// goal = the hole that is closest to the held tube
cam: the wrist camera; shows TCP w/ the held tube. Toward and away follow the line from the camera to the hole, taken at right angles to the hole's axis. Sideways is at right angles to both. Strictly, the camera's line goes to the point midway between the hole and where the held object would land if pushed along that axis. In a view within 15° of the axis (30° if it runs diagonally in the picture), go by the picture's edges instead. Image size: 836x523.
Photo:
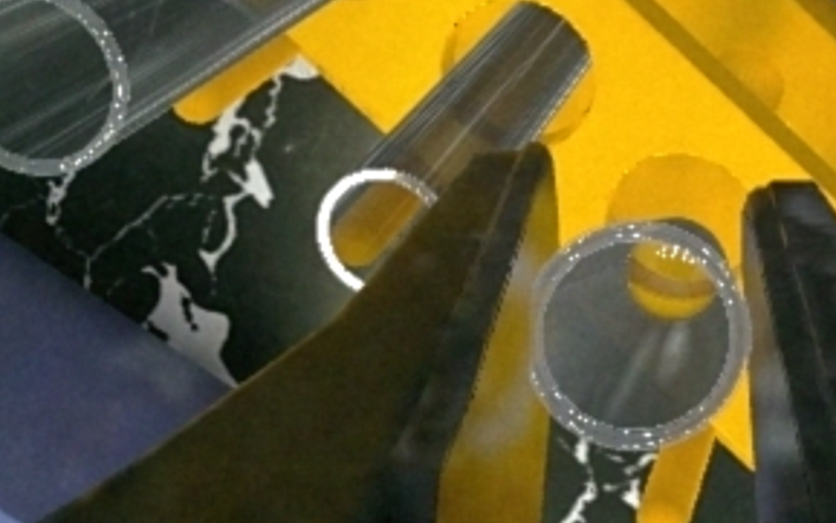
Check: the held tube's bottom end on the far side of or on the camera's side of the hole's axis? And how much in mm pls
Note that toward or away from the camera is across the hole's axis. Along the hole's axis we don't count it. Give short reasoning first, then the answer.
Leading end at (674, 269), hole at (680, 227)
Gap along the axis ≈ 3.5 mm
Pushed straight in, it lands at (678, 261)
Its miss has a component of 31.9 px away from the camera
Scale that way ≈ 6.45 px/mm
Offset = 31.9 / 6.45 = 4.9 mm
Final answer: 4.9 mm to the far side

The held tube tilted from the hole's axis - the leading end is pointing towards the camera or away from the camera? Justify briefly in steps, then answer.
If it were straight, the held tube would be seen about 22° from end-on
It's seen about 2° from end-on
Its back end leans 22 - 2 = 20° towards the camera, so its leading end points away from the camera
Final answer: Away
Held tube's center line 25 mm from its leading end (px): (671, 275)
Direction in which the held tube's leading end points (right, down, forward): [0.00, 0.03, 1.00]
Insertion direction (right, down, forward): [0.13, -0.30, 0.95]
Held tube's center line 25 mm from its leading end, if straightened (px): (646, 337)
